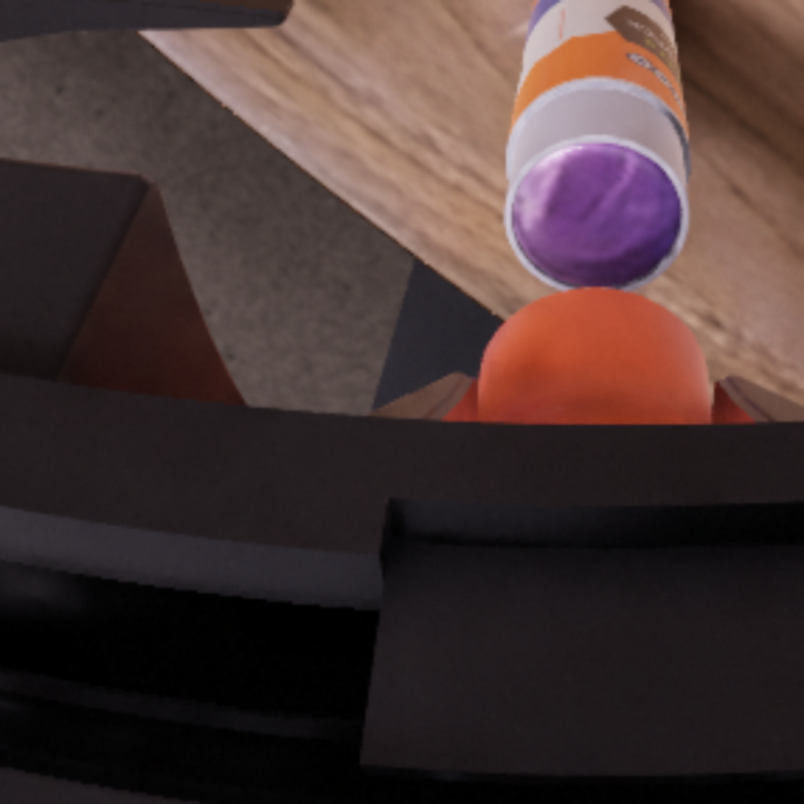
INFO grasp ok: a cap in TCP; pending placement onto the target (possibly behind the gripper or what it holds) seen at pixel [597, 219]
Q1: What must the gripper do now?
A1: Move the cap 11 mm towards the camera. Then guide it straight on.
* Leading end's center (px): (593, 382)
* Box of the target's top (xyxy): [504, 136, 690, 297]
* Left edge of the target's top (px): (503, 216)
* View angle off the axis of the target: 26°
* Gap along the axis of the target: 24 mm
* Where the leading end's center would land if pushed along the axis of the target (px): (595, 290)
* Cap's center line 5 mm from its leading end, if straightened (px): (593, 404)
